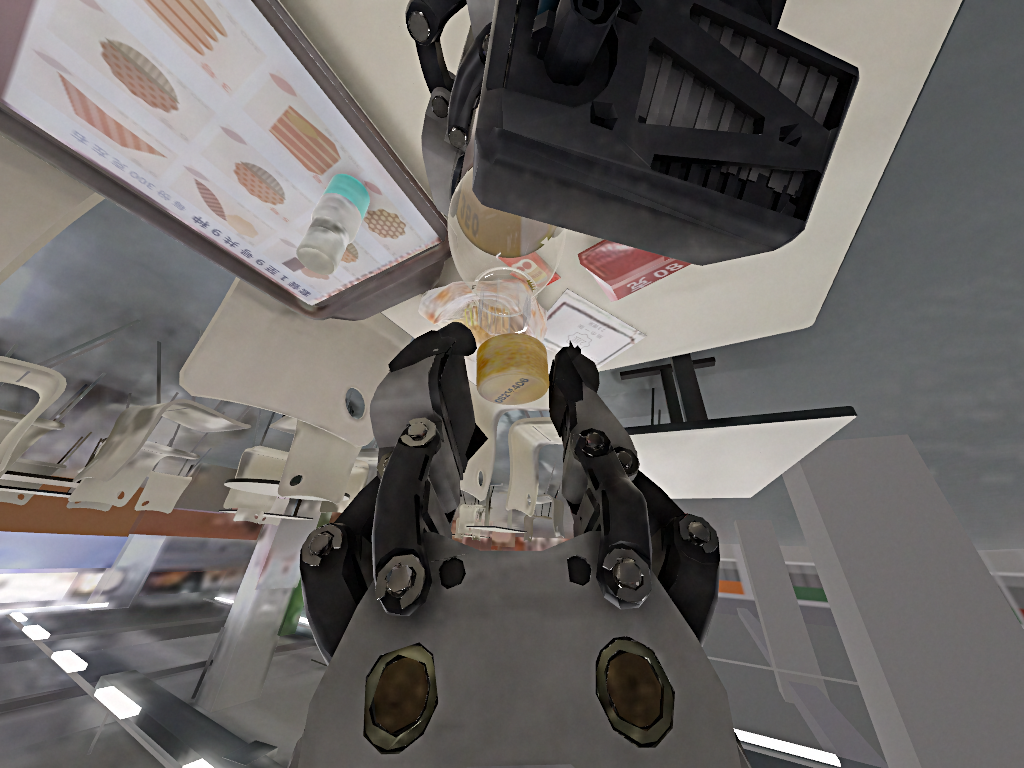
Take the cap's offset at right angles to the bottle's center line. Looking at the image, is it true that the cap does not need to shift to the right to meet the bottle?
Yes

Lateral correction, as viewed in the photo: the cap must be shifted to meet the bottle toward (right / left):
Left

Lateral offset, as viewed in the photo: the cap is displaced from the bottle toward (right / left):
Right

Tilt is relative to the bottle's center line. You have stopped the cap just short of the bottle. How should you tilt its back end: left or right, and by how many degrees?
Left, 3°

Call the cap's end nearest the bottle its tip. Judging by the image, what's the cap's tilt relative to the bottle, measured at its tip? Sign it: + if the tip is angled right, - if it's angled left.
-3°

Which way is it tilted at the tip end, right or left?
left

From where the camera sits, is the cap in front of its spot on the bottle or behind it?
behind

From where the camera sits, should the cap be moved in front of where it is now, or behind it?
in front

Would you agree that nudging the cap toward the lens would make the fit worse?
No
